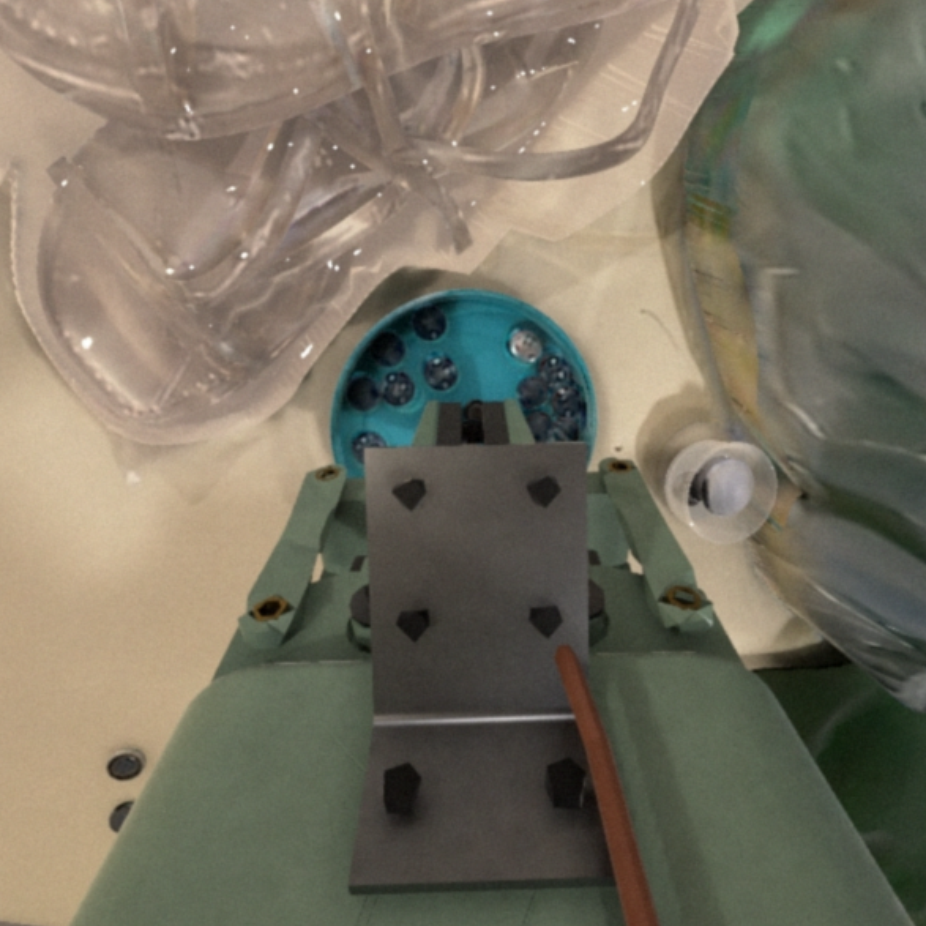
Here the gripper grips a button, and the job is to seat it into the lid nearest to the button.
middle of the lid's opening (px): (471,429)
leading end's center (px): (472,433)
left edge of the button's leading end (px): (454,432)
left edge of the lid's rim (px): (335,435)
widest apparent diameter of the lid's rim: 263 px
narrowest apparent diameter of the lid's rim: 252 px
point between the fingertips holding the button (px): (472,431)
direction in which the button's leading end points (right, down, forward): [-0.03, -0.54, 0.84]
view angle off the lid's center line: 15 degrees
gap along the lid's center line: 5.5 mm
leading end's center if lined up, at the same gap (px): (474,432)
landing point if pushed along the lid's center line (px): (469,430)

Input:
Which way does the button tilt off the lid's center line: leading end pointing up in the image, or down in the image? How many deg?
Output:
Unclear from this view: somewhere between 28 degrees up and 11 degrees down. A closer look or another angle would help.

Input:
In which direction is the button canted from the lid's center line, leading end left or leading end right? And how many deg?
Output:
Hard to tell from this view: somewhere between 14 degrees left and 25 degrees right. I'd look again from closer, or from another side.
